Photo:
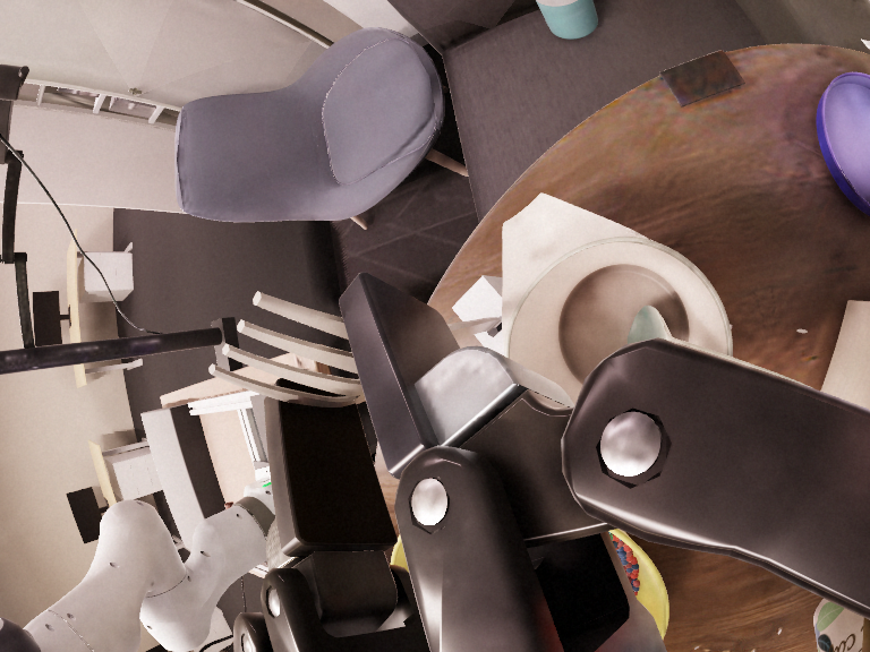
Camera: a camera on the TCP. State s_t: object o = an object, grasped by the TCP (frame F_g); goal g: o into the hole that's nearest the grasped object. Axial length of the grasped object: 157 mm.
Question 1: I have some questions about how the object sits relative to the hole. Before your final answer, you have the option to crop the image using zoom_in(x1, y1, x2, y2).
zoom_in(440, 270, 560, 390)
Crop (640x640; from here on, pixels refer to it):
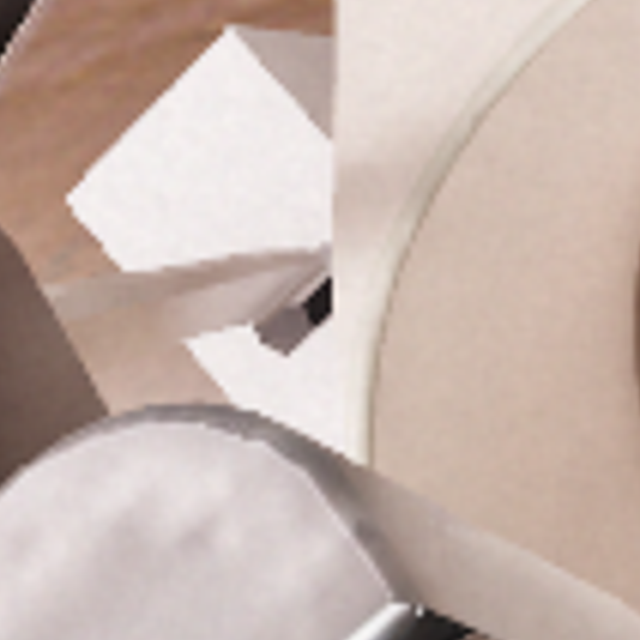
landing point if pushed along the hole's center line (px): (298, 283)
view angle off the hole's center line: 20.5°
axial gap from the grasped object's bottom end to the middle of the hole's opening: 3.1 mm
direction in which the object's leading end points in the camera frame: [0.37, -0.07, 0.93]

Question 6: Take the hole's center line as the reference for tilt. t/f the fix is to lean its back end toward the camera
false

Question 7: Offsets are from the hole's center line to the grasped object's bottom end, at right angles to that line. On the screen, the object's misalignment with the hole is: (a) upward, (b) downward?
(a) upward

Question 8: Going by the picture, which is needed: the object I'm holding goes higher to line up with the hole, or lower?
lower
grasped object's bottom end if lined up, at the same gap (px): (294, 303)

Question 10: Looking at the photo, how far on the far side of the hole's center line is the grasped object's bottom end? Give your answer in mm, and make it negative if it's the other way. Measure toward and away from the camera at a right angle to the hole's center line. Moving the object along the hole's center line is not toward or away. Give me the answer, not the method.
+0.3

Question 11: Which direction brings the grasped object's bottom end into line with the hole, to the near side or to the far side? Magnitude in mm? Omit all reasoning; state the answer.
near side, 0.3 mm
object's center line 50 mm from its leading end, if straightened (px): (55, 333)
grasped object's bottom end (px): (287, 286)
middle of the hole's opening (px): (304, 301)
